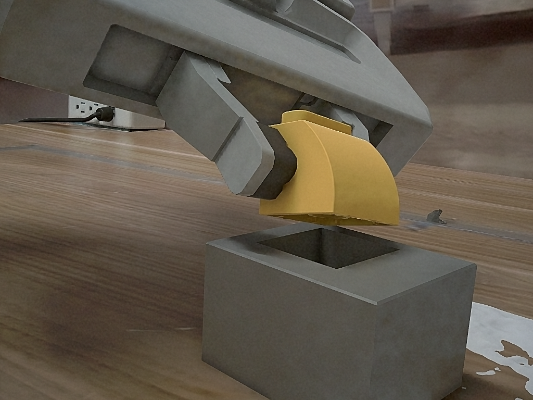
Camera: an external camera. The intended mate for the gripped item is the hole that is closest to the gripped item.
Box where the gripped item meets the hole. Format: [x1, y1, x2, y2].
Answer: [180, 50, 470, 340]
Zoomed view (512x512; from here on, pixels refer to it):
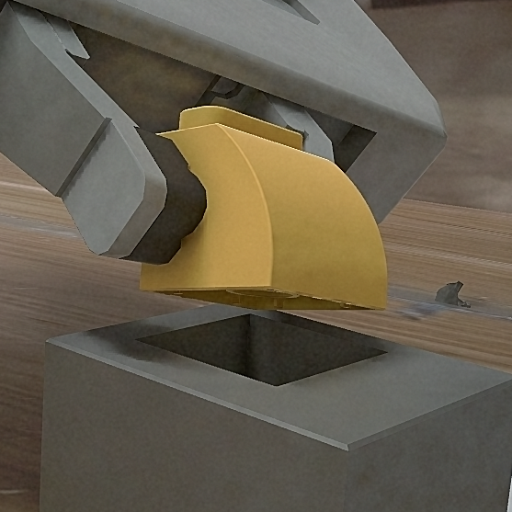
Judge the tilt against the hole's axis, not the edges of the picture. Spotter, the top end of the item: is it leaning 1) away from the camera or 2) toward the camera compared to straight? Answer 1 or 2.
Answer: 1
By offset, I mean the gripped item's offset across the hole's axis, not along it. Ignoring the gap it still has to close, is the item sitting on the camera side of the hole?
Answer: Yes
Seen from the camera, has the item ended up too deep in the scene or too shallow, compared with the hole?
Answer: Too shallow
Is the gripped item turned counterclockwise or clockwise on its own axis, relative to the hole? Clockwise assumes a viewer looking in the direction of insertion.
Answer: Clockwise
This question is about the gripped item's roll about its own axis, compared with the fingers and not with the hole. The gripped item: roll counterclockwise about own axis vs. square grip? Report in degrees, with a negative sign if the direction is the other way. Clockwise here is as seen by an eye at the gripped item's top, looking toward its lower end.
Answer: 1
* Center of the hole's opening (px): (261, 345)
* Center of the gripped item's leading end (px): (262, 300)
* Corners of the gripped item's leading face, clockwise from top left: (138, 290), (269, 288), (387, 310), (255, 310)
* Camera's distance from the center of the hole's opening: 19.7 cm
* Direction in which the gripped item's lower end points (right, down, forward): [-0.09, 0.99, -0.12]
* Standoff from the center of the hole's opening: 8.9 mm
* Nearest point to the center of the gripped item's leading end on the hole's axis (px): (265, 298)
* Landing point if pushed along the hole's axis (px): (258, 348)
